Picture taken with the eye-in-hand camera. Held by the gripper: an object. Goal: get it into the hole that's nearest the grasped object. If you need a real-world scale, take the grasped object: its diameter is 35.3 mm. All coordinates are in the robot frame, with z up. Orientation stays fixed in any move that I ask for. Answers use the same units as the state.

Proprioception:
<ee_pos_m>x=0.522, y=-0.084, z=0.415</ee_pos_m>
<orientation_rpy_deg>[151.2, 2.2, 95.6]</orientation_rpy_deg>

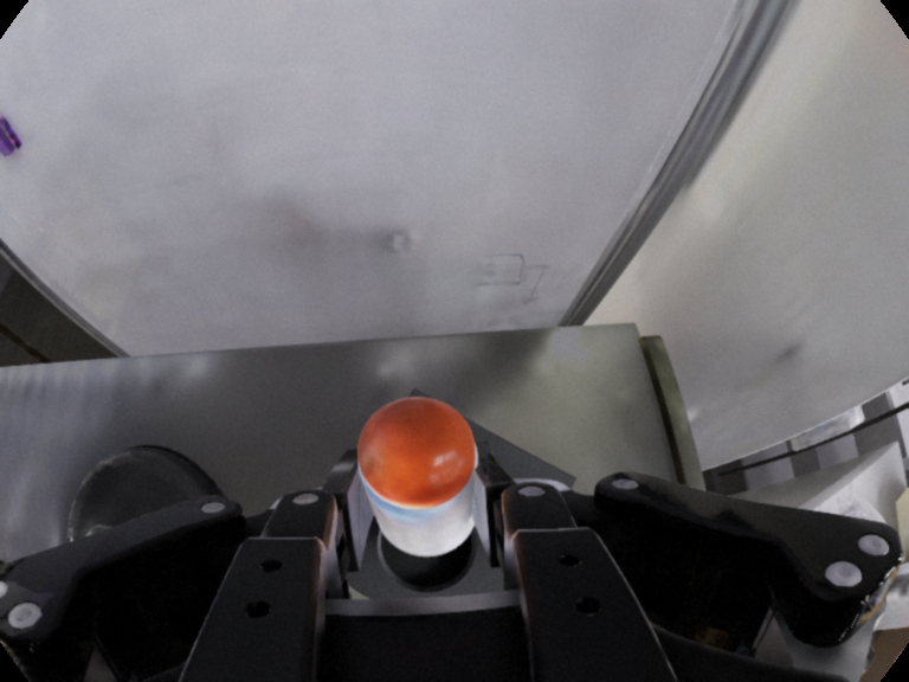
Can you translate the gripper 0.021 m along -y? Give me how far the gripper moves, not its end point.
x=0.000, y=-0.021, z=0.000
